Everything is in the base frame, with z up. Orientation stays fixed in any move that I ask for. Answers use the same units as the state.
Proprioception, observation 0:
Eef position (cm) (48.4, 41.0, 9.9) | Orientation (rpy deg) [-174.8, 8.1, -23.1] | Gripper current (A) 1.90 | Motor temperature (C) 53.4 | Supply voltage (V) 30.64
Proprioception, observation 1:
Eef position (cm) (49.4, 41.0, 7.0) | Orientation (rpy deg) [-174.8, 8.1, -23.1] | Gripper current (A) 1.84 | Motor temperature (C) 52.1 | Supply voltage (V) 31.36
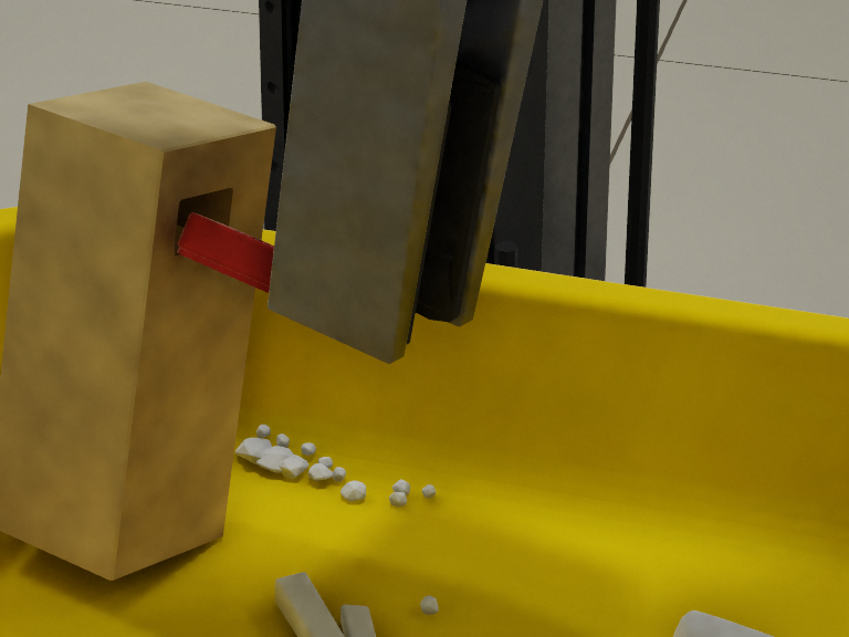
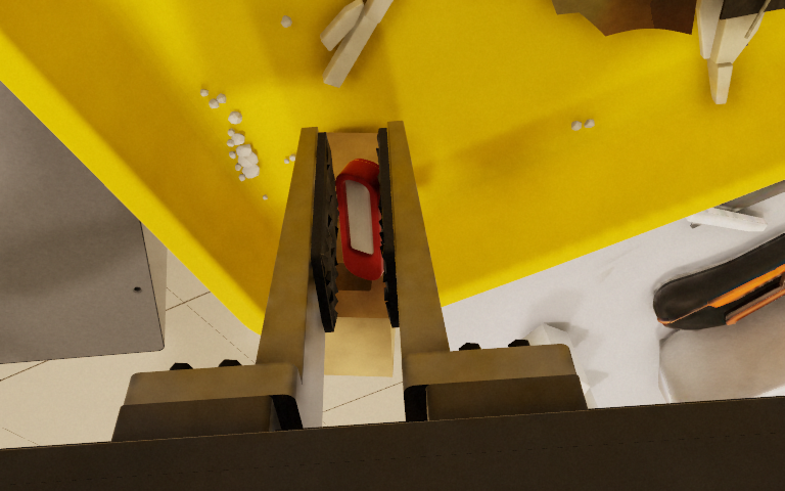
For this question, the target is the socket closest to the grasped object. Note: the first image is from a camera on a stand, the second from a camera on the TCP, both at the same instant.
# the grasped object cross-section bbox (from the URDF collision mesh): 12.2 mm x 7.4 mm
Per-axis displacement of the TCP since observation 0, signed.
(1.0, 0.0, -2.9)
